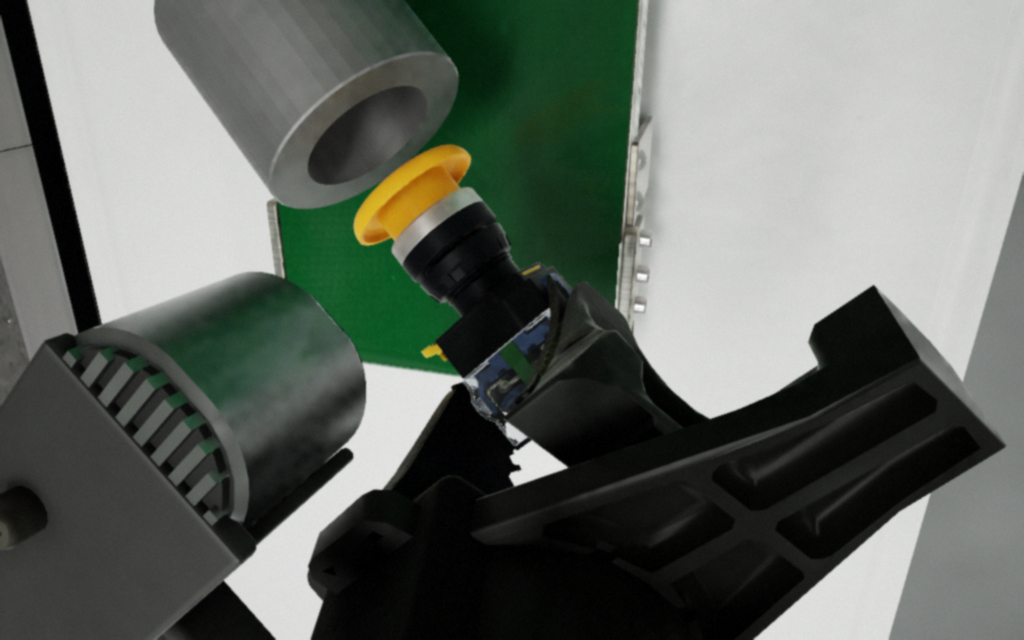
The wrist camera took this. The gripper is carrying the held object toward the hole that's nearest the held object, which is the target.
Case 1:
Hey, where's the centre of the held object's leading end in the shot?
[403, 184]
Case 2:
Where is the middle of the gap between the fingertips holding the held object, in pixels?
[541, 347]
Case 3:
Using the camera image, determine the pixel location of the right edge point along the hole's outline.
[425, 95]
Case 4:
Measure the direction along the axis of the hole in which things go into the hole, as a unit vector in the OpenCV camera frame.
[-0.59, -0.79, 0.14]
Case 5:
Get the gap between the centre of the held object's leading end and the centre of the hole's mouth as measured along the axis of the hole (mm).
16.7 mm
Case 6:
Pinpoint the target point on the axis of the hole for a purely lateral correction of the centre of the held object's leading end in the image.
[404, 184]
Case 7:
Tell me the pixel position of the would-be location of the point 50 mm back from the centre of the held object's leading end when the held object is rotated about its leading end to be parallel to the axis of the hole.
[513, 330]
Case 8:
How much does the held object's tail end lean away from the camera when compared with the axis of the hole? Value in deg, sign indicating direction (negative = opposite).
4
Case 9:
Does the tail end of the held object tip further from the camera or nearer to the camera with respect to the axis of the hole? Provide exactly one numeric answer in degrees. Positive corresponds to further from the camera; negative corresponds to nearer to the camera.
4
